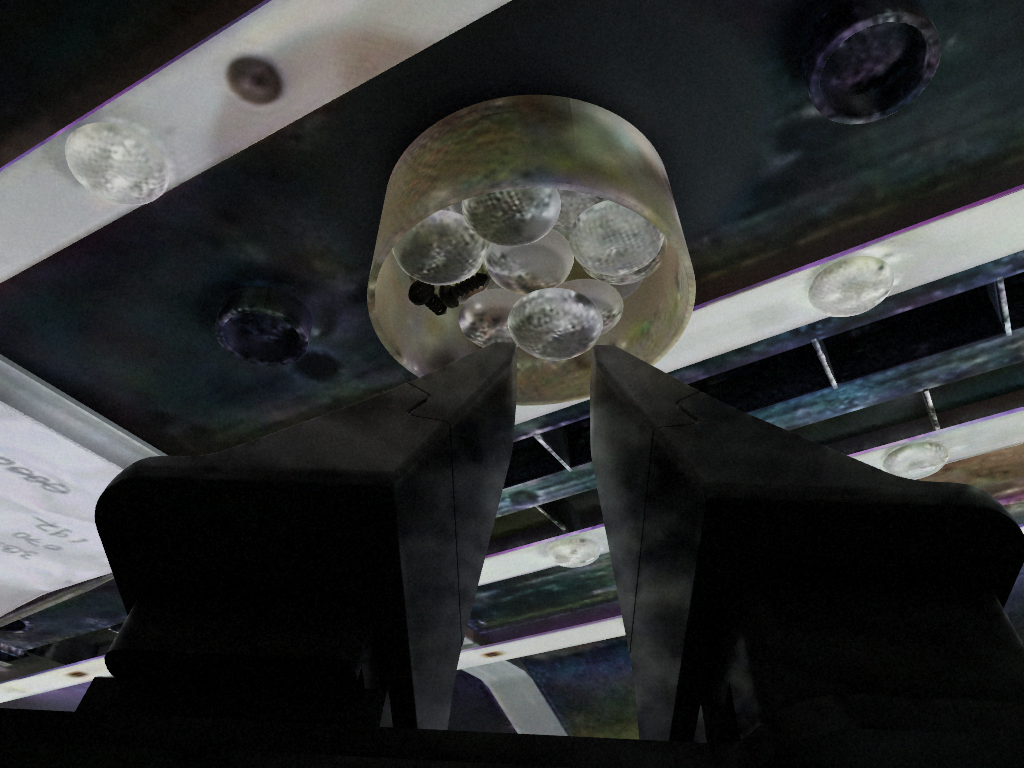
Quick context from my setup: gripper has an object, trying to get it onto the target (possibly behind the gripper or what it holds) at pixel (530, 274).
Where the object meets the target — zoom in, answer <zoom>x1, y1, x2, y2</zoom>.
<zoom>440, 180, 630, 370</zoom>
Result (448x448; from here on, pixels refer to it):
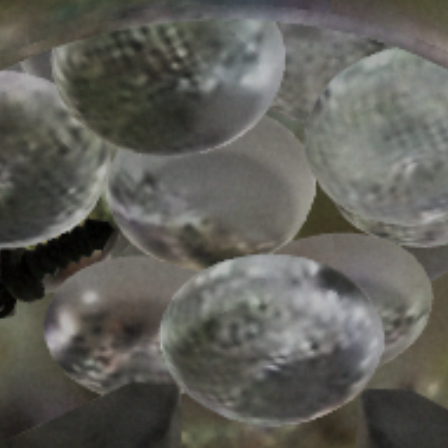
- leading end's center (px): [271, 331]
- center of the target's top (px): [212, 222]
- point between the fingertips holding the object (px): [279, 430]
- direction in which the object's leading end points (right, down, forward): [0.06, -0.78, 0.63]
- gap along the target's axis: 11.1 mm
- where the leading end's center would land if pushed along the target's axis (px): [265, 217]

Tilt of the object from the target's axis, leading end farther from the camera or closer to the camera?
farther

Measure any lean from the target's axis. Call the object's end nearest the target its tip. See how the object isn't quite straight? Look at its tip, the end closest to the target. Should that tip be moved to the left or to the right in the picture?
Left

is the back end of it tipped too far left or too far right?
left
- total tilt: 4°
